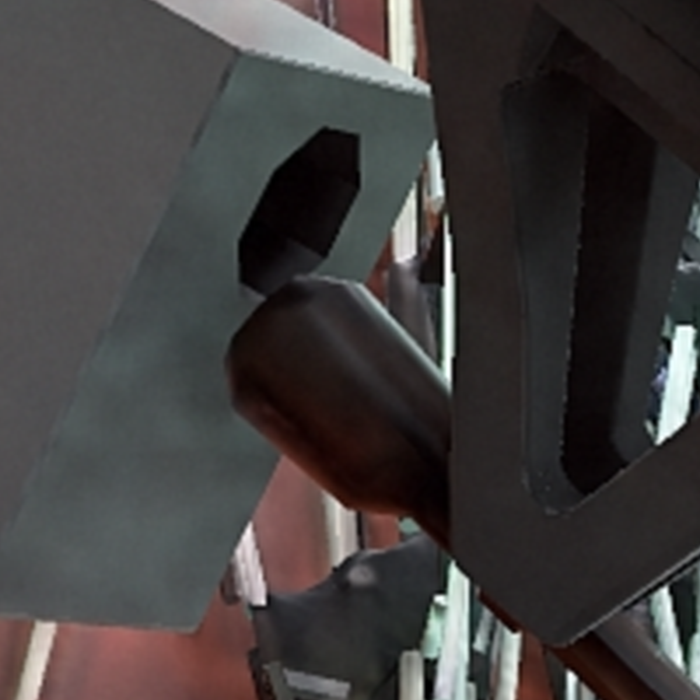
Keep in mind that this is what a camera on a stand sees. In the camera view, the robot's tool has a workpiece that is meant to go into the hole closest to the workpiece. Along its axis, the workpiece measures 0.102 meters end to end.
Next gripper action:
Swing the workpiece's back end 14° toward the top of the picture and 11° nearer to the camera, pivoting on its leading end. Move the workpiece 10.4 mm toward the top of the picture and 8.9 mm further from the camera. Then slide it straight in.

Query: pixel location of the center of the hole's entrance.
(299, 215)

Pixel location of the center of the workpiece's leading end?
(268, 317)

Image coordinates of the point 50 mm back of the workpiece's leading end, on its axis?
(621, 667)

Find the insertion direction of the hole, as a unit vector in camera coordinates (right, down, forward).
[-0.79, -0.43, 0.44]

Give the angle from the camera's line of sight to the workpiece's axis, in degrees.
75°

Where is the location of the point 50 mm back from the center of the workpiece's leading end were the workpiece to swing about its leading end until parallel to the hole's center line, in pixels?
(671, 552)

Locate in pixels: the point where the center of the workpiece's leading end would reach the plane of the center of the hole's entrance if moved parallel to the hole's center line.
(212, 285)

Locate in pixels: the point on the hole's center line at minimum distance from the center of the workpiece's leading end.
(355, 247)
